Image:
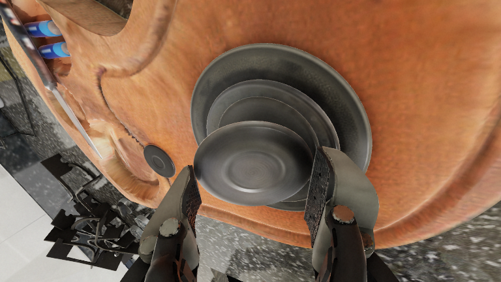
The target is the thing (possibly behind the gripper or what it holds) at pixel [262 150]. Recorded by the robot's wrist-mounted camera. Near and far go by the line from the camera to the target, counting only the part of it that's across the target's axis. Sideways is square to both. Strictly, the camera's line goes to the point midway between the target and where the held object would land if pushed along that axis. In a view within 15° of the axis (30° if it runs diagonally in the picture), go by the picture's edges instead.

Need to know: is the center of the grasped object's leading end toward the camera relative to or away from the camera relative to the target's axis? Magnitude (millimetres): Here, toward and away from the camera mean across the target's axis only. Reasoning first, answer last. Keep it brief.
Leading end at [253, 169], target at [262, 150]
Gap along the axis ≈ 16.4 mm
Pushed straight on, it lands at [262, 155]
Its miss has a component of 4.1 px away from the camera
Scale that way ≈ 1.07 px/mm
Offset = 4.1 / 1.07 = 3.8 mm
Answer: away, 3.8 mm

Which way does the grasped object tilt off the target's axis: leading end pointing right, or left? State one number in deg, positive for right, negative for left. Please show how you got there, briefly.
Leading end at [253, 169]
10 mm back along its center line: [253, 181]
If it were straight, that would be at [246, 179]
The difference has a component of 7.0 px right
At about 1.65 px/mm, that's 7.0 / 1.65 = 4.2 mm
Its tail end leans asin(4.2 / 10) = 25° that way, so its leading end points left
Answer: -25
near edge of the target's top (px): [290, 109]
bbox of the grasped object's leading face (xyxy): [193, 120, 312, 203]
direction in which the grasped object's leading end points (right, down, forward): [0.00, -0.63, 0.78]
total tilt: 26°
